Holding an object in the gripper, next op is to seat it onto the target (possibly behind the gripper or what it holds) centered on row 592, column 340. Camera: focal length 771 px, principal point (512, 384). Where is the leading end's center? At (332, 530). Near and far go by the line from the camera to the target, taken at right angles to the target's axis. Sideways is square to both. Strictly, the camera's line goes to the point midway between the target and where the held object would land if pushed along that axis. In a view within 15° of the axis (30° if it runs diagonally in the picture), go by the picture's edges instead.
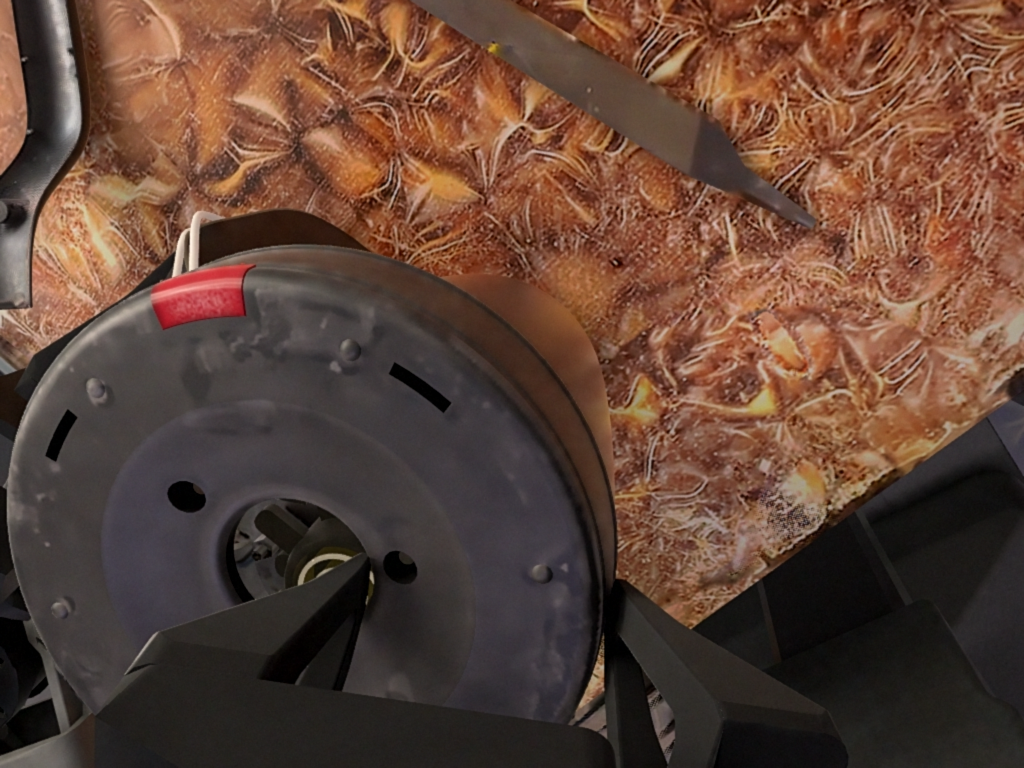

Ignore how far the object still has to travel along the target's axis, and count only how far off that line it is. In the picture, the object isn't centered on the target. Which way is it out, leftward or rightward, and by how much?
Leftward, 12.4 mm

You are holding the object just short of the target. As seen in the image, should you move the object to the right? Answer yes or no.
Yes

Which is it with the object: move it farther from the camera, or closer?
Move it farther from the camera, 17.4 mm.

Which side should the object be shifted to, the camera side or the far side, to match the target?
The far side, 17.4 mm.

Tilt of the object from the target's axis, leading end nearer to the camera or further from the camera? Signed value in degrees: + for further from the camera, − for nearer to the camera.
0

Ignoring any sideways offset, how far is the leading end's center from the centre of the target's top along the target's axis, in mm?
3.3 mm

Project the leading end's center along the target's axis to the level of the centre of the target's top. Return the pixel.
(336, 525)

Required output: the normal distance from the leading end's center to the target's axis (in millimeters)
21.3
